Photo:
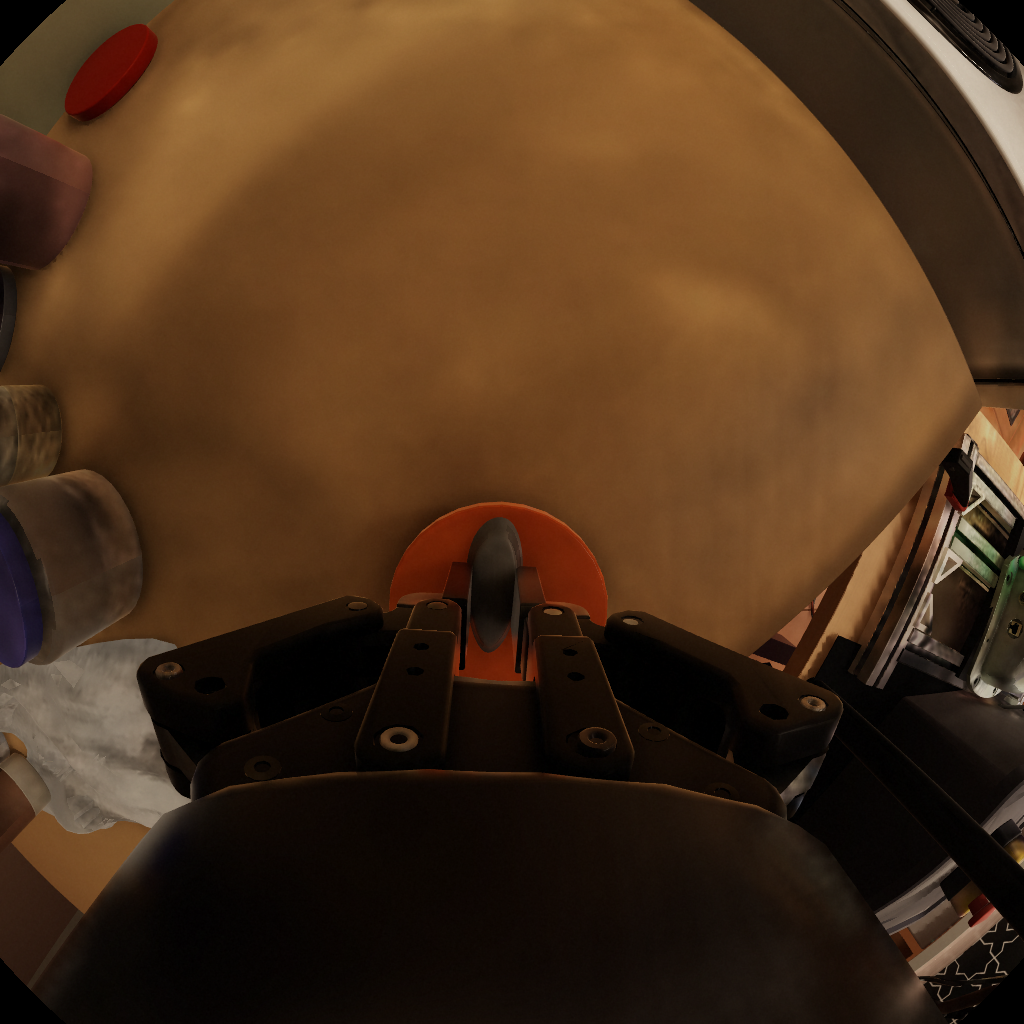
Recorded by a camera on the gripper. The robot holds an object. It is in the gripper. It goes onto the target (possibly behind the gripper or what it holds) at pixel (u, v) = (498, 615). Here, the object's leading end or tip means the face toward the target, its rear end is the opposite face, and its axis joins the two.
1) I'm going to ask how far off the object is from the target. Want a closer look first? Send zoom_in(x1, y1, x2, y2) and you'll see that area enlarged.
zoom_in(340, 470, 740, 870)
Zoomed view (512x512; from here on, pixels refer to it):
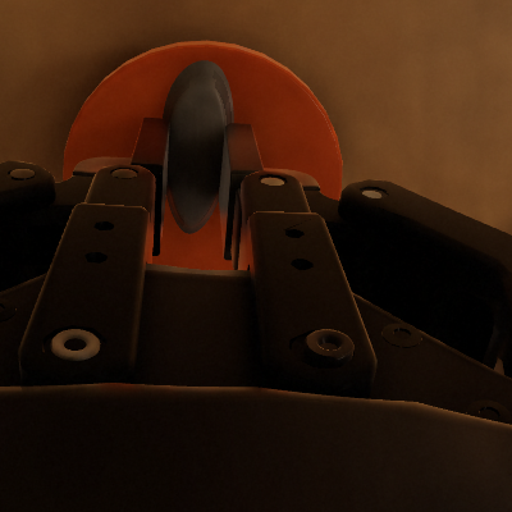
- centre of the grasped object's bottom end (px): [196, 152]
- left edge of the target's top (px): [61, 177]
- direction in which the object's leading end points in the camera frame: [-0.02, -0.22, 0.97]
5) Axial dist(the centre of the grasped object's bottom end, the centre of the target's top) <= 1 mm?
yes
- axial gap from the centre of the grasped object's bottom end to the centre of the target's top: 0.9 mm
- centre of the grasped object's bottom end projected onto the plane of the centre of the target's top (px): [196, 151]
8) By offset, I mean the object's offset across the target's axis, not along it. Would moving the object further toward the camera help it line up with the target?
No
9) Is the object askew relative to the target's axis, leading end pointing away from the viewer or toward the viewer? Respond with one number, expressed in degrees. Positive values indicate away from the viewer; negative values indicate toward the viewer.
-1
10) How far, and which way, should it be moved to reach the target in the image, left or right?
1.9 mm right
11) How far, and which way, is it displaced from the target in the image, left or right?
1.9 mm left
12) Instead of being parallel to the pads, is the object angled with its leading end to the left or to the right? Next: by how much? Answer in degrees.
0 degrees
